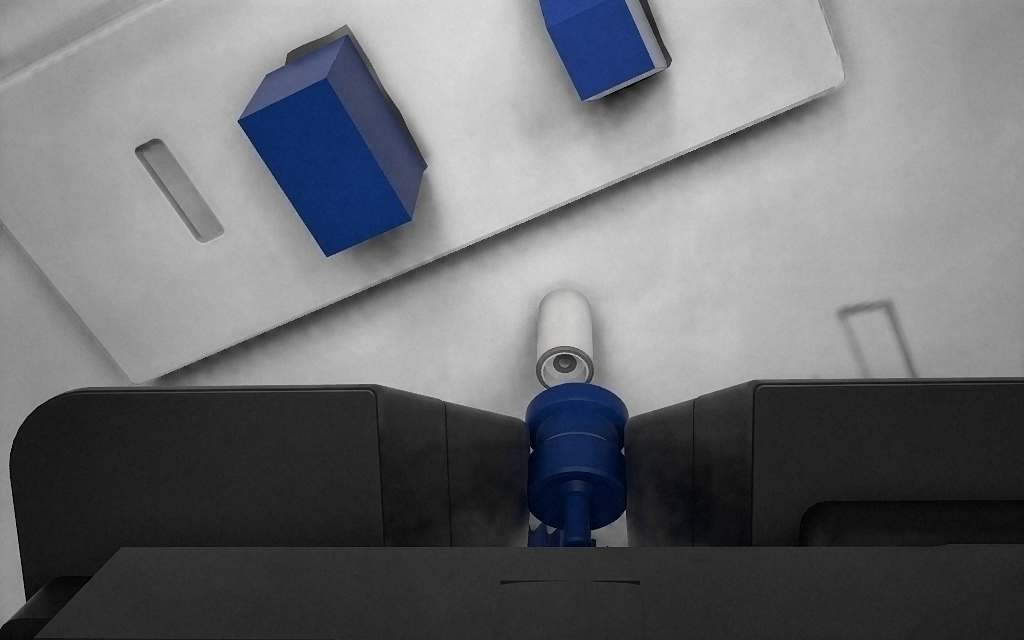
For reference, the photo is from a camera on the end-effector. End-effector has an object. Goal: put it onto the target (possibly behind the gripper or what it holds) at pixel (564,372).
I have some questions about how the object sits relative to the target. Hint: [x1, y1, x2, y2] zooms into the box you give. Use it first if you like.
[450, 340, 730, 620]
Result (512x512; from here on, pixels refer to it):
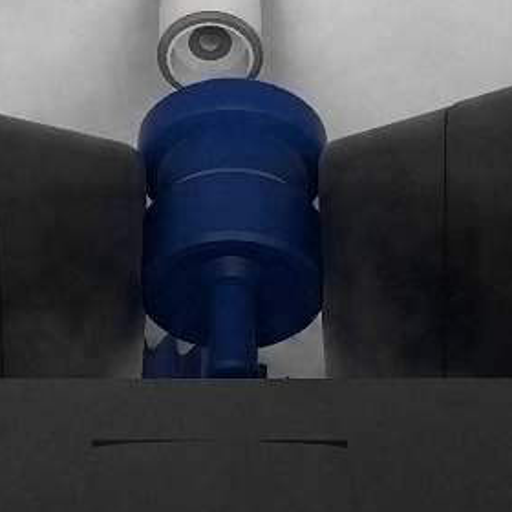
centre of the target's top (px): (210, 58)
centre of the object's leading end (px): (232, 140)
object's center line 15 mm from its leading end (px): (231, 295)
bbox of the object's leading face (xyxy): [137, 73, 327, 202]
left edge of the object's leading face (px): (137, 139)
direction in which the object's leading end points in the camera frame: [0.04, -0.67, 0.74]
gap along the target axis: 8.5 mm
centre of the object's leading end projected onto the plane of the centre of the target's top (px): (231, 75)
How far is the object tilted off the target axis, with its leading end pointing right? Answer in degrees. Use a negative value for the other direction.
+1
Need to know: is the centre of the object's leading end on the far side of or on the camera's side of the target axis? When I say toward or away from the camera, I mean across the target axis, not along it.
far side
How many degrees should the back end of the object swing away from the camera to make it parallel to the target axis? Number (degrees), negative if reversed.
-10
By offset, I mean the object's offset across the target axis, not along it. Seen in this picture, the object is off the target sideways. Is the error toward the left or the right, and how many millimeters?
Toward the right, 1.7 mm
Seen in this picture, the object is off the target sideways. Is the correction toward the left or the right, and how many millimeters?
Toward the left, 1.7 mm
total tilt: 10 degrees
